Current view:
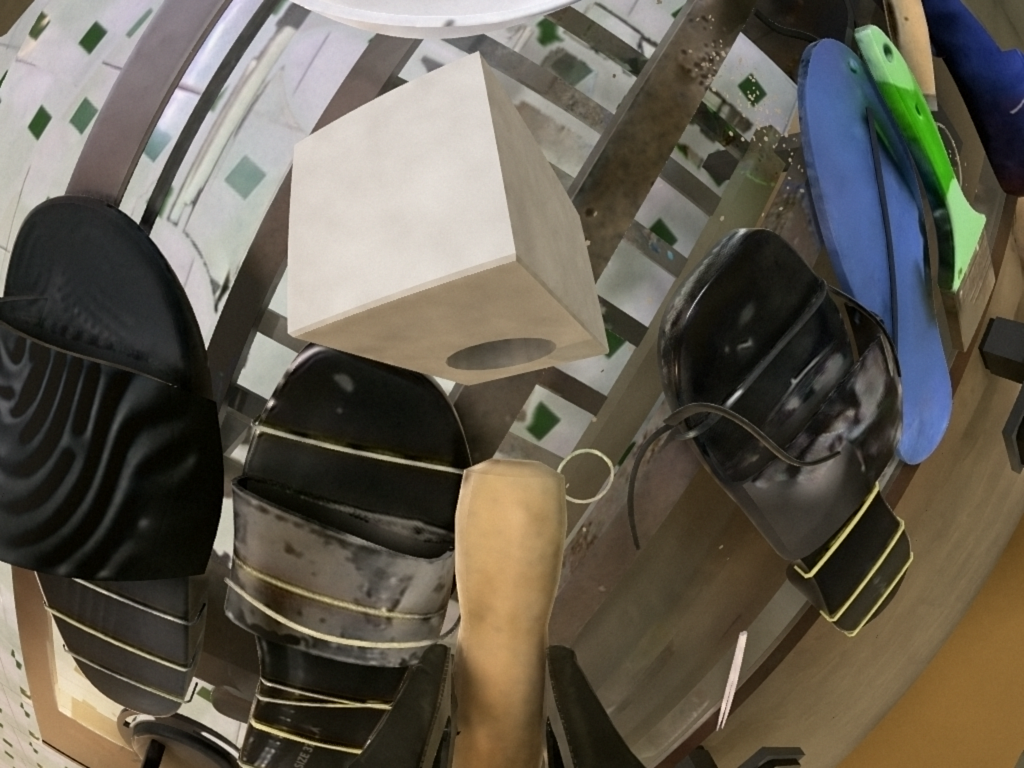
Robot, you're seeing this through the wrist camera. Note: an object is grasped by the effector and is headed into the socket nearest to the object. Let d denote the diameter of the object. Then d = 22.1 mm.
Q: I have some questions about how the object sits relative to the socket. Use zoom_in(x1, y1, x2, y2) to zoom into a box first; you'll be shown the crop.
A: zoom_in(140, 100, 770, 730)
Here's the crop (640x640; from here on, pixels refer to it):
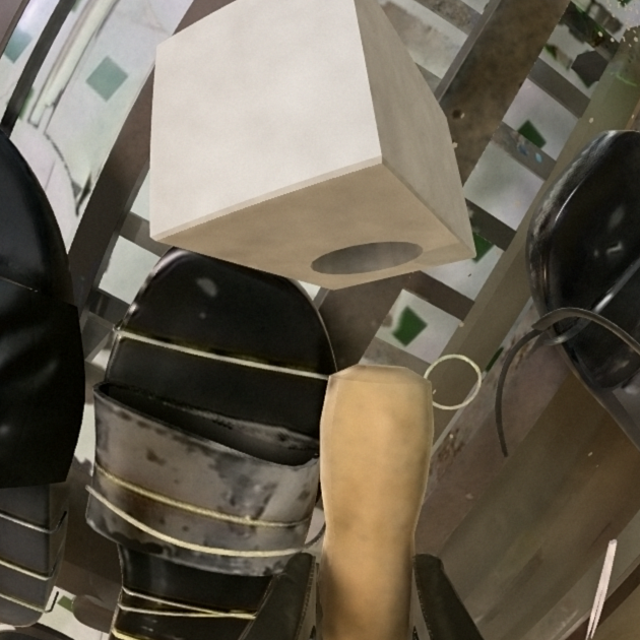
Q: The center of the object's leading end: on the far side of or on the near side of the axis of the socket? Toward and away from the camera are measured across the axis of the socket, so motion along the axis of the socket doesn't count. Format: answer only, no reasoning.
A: Near side
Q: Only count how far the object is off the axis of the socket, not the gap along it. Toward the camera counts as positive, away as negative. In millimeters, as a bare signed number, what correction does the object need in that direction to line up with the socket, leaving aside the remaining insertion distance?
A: -4
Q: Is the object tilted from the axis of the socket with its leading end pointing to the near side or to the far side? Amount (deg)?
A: 5 degrees to the near side
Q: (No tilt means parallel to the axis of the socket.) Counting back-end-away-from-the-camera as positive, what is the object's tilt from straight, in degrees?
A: 5 degrees
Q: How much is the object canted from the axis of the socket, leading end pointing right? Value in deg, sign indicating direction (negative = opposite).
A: 12
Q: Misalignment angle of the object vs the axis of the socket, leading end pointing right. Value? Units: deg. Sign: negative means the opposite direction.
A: 12
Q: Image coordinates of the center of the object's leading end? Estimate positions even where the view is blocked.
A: (381, 366)
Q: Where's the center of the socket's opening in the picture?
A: (367, 259)
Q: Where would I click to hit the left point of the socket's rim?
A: (310, 268)
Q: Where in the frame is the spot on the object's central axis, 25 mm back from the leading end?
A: (373, 488)
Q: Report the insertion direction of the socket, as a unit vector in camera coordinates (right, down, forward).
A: [-0.15, -0.97, 0.19]
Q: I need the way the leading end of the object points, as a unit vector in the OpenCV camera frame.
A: [0.06, -0.99, 0.10]
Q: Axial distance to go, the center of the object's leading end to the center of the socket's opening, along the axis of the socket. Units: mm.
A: 23 mm
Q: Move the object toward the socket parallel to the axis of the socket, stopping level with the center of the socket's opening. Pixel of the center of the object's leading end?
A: (364, 255)
